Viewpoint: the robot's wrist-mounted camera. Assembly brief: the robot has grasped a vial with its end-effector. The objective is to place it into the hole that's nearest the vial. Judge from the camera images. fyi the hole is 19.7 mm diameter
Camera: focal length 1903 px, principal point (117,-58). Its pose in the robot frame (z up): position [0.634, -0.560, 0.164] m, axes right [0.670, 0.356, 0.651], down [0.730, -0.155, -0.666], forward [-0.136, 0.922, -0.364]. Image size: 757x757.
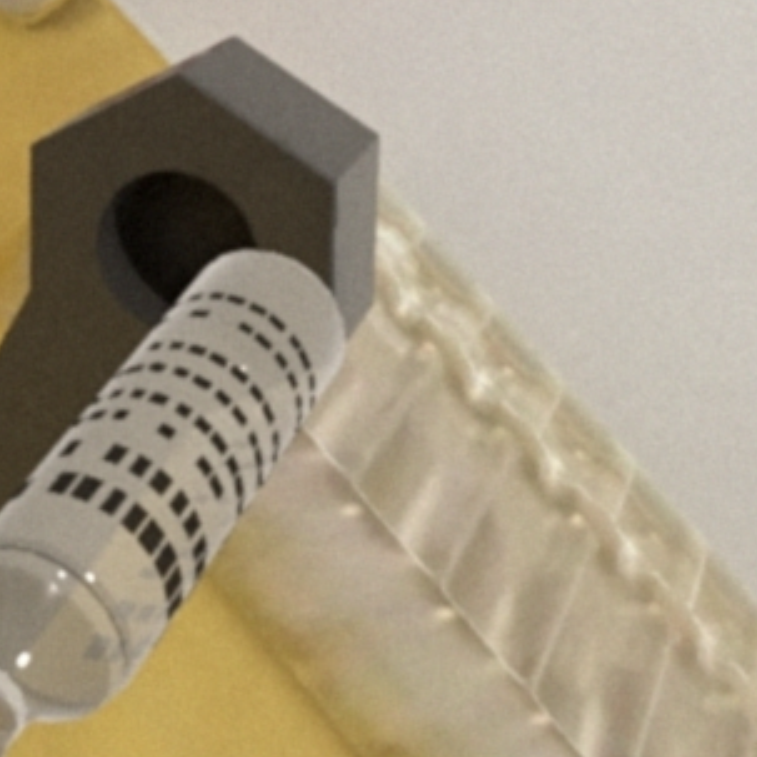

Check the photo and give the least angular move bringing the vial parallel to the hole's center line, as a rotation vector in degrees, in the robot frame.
[-14, 0, -4]

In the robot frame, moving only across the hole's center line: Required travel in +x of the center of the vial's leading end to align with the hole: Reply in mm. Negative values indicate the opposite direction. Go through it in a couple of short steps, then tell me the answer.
Move right ≈ -14.0 mm, along [0.72, 0.00, 0.70]
Move down in the image ≈ -2.8 mm, along [0.70, 0.00, -0.72]
x: -14.0 × 0.72 + -2.8 × 0.7 = -12.0 mm
=> -12.0

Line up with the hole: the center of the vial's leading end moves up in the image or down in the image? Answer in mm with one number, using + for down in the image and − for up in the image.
-2.8

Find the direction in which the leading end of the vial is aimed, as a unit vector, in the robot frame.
[-0.07, 0.97, 0.24]

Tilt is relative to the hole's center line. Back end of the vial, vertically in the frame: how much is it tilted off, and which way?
13°, down

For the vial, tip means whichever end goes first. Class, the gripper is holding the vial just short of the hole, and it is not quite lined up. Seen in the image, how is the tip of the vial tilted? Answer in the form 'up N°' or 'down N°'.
up 13°
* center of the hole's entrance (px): (175,253)
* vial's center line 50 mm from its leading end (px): (50,613)
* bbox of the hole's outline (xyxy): [96, 170, 258, 335]
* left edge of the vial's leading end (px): (199,300)
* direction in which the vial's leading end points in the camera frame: [0.46, -0.36, 0.81]
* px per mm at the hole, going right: 8.3
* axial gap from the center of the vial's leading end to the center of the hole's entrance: 7.9 mm
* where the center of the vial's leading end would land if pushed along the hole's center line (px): (293,292)
